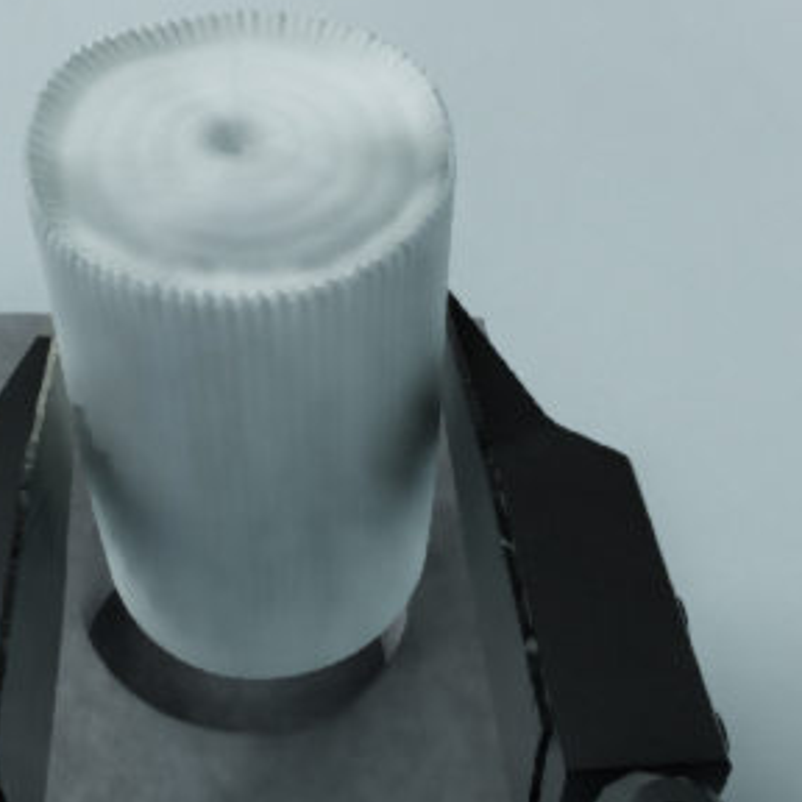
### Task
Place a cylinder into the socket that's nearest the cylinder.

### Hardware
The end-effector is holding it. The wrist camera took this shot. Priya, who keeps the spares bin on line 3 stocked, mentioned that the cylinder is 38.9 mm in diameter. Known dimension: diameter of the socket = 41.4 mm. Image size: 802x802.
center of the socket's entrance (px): (244, 575)
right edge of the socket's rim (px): (412, 592)
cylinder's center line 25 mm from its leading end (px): (257, 406)
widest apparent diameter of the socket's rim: 332 px
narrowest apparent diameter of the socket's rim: 283 px
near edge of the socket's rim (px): (227, 732)
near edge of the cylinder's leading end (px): (254, 685)
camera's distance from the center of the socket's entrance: 15.9 cm
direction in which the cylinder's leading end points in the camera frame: [0.03, 0.69, 0.72]
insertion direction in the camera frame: [-0.08, 0.77, 0.63]
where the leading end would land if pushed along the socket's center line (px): (262, 573)

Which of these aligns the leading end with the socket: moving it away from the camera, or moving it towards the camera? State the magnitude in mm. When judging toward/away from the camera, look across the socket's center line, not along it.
1 mm towards

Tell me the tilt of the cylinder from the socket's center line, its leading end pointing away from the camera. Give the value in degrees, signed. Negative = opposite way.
7

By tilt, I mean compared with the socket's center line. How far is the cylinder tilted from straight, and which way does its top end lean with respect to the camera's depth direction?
7 degrees, top end toward the camera

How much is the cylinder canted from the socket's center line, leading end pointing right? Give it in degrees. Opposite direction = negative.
6

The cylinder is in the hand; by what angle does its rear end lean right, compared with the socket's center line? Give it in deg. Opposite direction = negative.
-6
